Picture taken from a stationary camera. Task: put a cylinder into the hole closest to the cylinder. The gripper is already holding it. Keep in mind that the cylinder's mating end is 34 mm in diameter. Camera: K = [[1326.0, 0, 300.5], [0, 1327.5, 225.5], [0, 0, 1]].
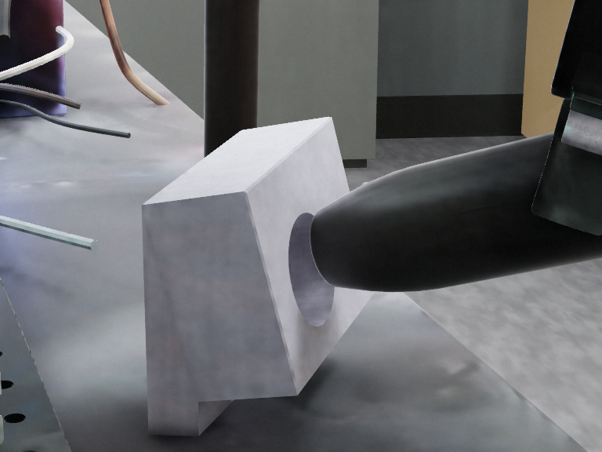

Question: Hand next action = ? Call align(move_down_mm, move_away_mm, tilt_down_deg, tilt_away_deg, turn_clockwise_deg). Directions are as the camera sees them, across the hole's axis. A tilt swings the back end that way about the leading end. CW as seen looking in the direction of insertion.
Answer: align(6.1, -3.1, 5, 3, 0)
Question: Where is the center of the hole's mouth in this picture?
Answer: (312,269)
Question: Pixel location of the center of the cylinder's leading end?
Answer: (325,249)
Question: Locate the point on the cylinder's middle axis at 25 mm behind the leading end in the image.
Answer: (394,234)
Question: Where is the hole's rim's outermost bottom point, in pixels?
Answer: (318,326)
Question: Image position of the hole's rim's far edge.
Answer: (334,266)
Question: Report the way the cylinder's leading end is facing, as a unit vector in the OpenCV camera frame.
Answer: [-0.87, 0.19, 0.45]
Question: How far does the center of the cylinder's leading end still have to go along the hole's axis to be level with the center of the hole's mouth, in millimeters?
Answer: 4.1 mm
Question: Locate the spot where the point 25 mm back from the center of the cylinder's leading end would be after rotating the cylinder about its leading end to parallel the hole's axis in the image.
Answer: (397,241)
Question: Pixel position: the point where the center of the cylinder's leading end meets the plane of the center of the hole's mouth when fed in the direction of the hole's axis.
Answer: (314,250)
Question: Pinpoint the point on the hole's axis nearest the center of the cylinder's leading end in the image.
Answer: (324,268)
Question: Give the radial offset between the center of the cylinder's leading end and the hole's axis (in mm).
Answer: 6.9
